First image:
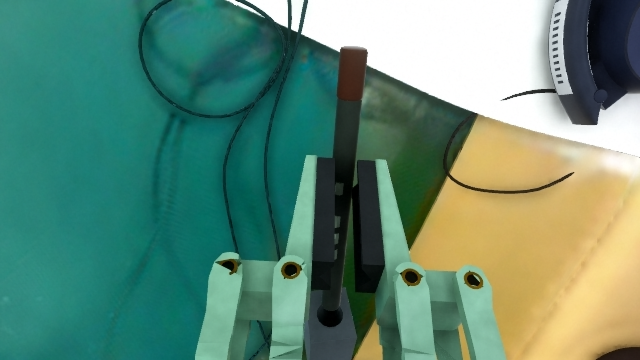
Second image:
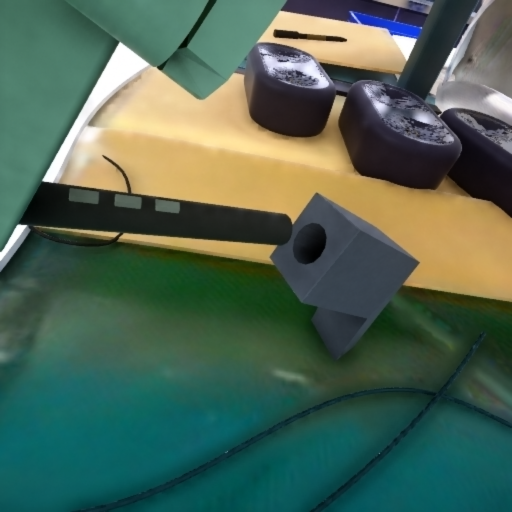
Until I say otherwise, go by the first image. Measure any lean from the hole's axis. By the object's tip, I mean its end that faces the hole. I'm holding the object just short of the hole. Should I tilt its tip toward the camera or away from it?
Away from the camera.
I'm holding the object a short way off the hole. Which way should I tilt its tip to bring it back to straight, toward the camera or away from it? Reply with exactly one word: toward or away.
away
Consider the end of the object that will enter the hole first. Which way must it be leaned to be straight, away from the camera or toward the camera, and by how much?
Away from the camera, 16°
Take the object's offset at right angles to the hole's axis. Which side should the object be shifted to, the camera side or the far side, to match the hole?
The far side, 2 mm.
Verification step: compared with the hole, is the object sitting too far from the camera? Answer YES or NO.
NO
